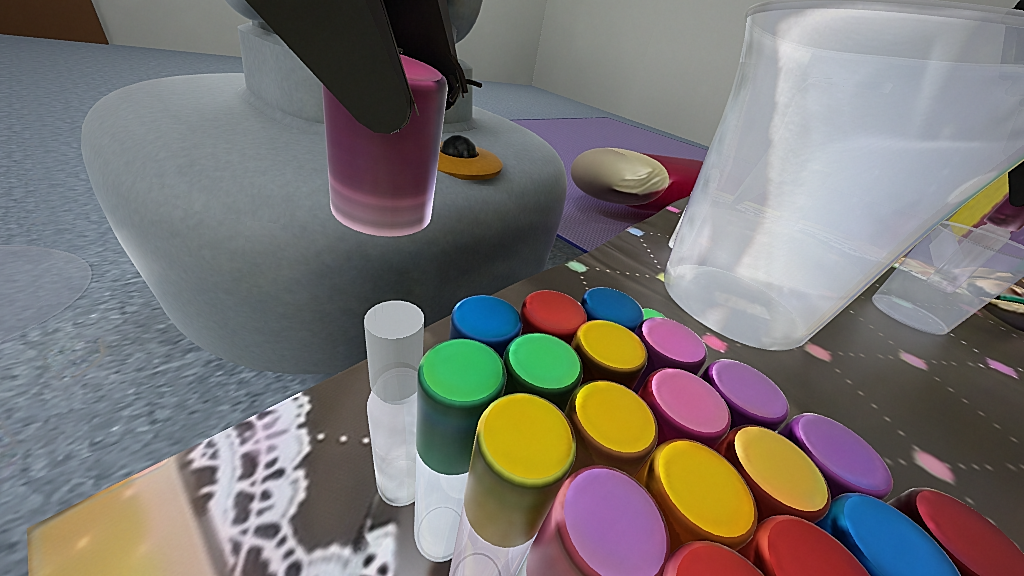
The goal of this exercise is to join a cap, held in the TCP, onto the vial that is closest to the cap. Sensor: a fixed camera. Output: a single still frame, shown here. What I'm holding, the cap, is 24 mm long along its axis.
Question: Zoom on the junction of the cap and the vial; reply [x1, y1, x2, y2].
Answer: [200, 90, 550, 440]
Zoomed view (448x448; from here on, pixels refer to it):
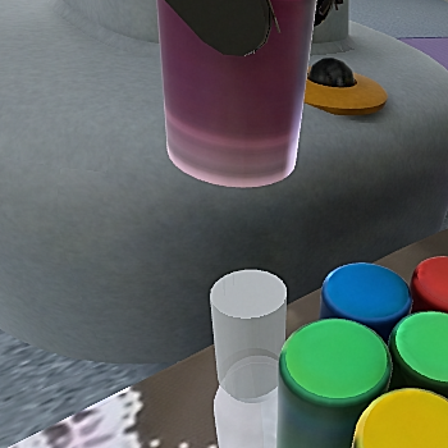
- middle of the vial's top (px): (249, 292)
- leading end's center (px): (234, 153)
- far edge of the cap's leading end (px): (234, 124)
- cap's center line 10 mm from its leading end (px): (236, 84)
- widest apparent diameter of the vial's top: 76 px
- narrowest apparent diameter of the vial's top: 48 px
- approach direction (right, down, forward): [-0.17, 0.80, 0.58]
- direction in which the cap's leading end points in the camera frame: [-0.26, 0.73, 0.63]
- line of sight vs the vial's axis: 48°
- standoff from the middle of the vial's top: 25.4 mm
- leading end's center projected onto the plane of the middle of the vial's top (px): (240, 289)
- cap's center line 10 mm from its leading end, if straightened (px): (231, 81)
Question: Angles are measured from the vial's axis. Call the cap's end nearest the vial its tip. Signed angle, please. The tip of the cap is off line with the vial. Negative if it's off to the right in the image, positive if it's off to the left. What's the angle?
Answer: 4°
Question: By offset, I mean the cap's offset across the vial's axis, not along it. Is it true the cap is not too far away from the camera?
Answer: No
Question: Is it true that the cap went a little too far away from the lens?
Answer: Yes
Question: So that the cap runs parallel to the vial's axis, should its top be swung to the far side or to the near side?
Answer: far side
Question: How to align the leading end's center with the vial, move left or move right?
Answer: right
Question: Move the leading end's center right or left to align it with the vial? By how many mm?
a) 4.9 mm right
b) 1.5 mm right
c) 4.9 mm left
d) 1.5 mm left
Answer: b
